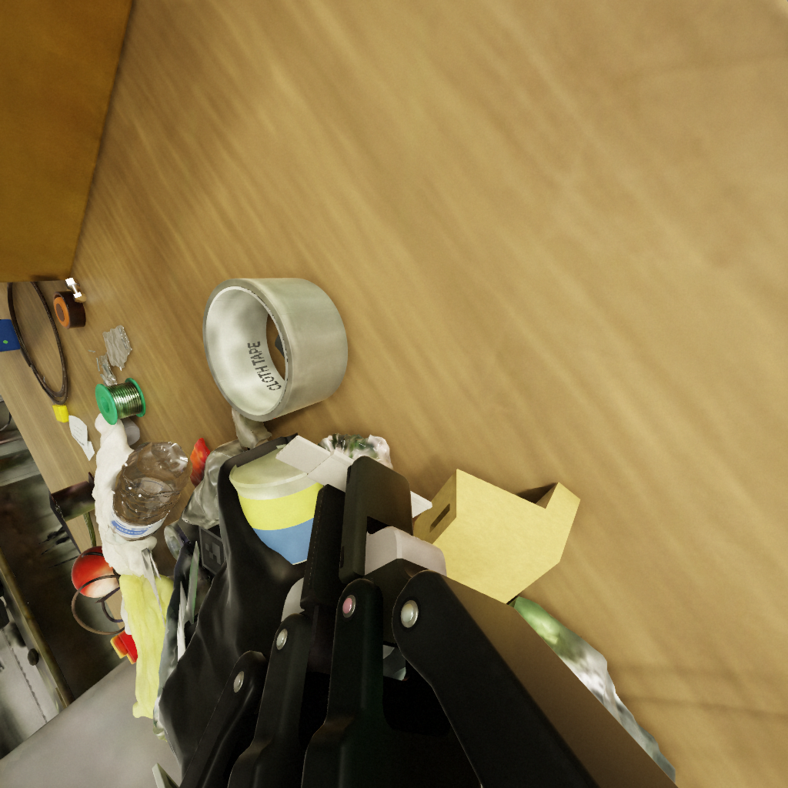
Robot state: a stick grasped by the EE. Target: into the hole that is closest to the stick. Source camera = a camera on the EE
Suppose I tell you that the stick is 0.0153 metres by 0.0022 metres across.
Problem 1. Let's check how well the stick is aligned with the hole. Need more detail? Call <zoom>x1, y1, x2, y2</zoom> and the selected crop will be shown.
<zoom>260, 420, 500, 660</zoom>
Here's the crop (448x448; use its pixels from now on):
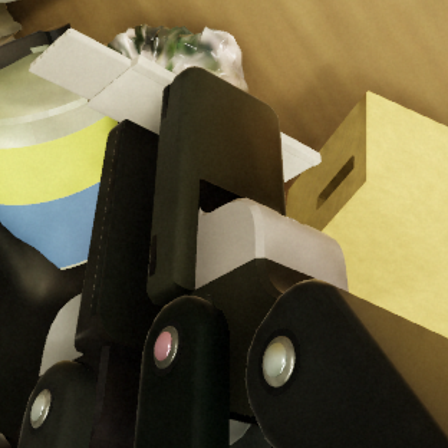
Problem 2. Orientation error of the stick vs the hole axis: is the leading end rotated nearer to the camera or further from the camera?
further
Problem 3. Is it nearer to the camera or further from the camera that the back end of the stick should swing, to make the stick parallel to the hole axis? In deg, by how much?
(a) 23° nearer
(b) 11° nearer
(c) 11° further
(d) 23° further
d
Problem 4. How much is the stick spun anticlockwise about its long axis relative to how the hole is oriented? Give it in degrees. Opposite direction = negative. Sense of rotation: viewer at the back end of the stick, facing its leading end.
-2
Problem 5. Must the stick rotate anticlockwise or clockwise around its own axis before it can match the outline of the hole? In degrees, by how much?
anticlockwise, 2°
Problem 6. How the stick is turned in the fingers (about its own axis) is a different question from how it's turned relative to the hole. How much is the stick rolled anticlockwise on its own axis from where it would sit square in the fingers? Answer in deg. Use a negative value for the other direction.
1
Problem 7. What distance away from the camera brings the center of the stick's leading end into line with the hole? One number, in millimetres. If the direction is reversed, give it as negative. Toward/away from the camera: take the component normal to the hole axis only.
16.5
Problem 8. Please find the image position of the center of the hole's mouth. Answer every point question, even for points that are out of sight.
[334, 183]
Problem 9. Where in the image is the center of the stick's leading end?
[293, 174]
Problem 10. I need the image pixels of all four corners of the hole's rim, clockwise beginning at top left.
[354, 153], [353, 168], [316, 212], [317, 197]
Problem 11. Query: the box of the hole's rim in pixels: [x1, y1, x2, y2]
[316, 153, 354, 212]
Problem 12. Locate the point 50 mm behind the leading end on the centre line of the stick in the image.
[79, 64]
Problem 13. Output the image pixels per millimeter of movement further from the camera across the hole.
1.6
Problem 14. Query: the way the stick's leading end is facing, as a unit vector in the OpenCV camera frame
[0.73, 0.51, 0.46]
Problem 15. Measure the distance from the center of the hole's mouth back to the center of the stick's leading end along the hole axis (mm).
14.6 mm
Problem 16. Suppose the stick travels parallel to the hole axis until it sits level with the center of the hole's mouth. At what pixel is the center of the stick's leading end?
[358, 202]
